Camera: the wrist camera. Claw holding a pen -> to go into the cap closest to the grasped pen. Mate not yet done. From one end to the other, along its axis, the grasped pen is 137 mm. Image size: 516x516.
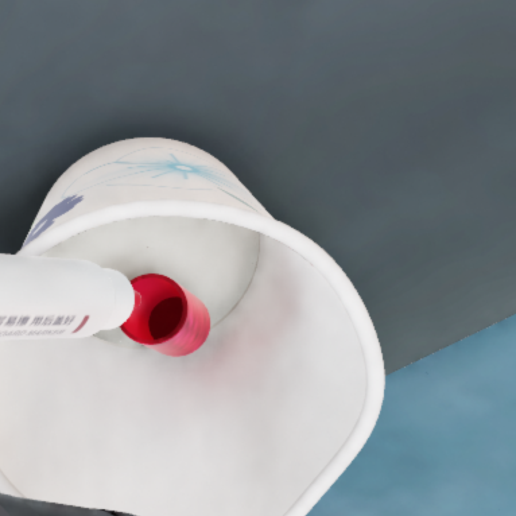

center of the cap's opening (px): (150, 308)
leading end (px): (134, 299)
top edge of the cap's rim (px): (149, 277)
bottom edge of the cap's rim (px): (151, 340)
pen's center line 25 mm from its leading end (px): (77, 298)
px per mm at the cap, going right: 4.7
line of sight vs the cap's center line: 13°
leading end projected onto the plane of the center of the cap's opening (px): (150, 308)

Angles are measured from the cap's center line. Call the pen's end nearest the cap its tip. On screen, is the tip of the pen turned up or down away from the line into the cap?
up

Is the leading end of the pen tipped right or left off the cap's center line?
right

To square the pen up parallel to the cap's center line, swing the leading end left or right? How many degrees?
13° left
